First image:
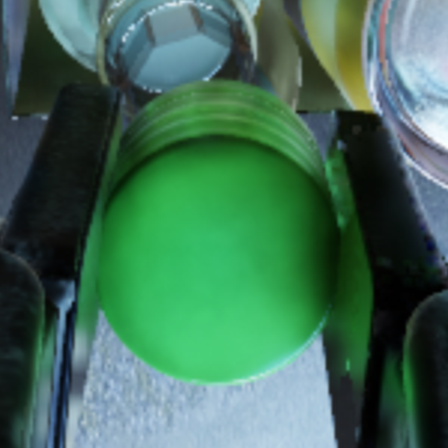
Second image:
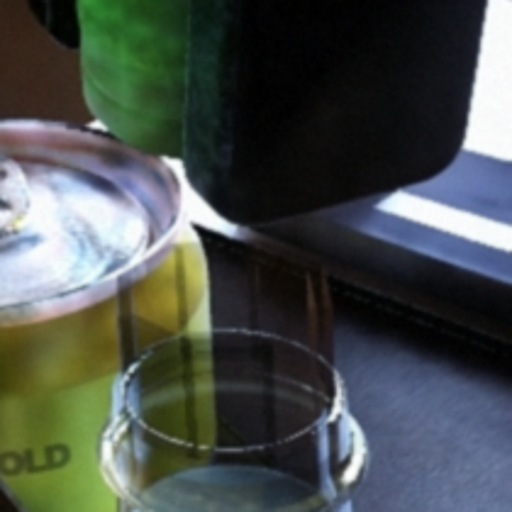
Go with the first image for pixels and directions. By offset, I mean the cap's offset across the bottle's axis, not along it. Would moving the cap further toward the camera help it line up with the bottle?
Yes
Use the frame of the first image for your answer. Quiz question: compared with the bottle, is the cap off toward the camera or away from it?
Away from it
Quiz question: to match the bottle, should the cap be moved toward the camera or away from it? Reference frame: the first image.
Toward it
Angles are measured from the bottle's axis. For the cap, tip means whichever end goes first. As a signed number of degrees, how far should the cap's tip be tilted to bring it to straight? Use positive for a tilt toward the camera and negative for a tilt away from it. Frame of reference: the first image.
+7°
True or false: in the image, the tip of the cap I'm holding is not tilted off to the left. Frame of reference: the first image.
True
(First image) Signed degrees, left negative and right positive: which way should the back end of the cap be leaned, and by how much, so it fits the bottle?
+7°
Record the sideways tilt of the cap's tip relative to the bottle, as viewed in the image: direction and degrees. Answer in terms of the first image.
Right, 7°
